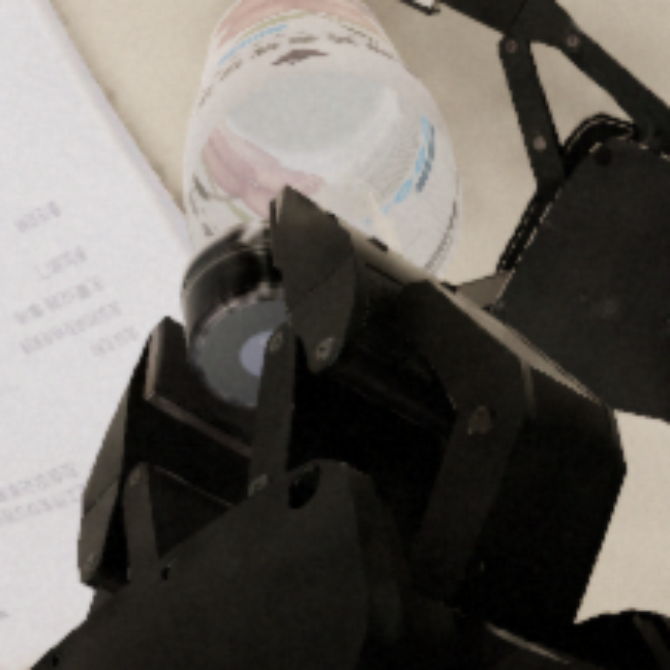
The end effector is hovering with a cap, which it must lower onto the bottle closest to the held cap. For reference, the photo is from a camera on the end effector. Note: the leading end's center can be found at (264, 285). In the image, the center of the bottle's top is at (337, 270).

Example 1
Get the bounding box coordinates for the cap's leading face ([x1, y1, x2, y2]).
[180, 218, 346, 347]

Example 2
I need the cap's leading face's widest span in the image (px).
166 px

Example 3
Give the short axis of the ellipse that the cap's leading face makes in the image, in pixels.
128 px

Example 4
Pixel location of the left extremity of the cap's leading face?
(180, 295)

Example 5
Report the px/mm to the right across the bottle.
5.1

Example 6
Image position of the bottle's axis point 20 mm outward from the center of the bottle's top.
(345, 313)

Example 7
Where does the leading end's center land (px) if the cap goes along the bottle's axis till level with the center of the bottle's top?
(263, 272)

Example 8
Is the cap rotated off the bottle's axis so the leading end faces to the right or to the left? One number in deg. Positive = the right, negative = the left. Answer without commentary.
-3

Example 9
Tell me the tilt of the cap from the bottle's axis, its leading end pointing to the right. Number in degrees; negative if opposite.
-3

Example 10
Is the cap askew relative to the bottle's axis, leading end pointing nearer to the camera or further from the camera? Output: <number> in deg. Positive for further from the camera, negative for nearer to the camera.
-15

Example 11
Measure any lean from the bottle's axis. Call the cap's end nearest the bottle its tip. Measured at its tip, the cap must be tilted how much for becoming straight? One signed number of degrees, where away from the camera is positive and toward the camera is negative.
+15°
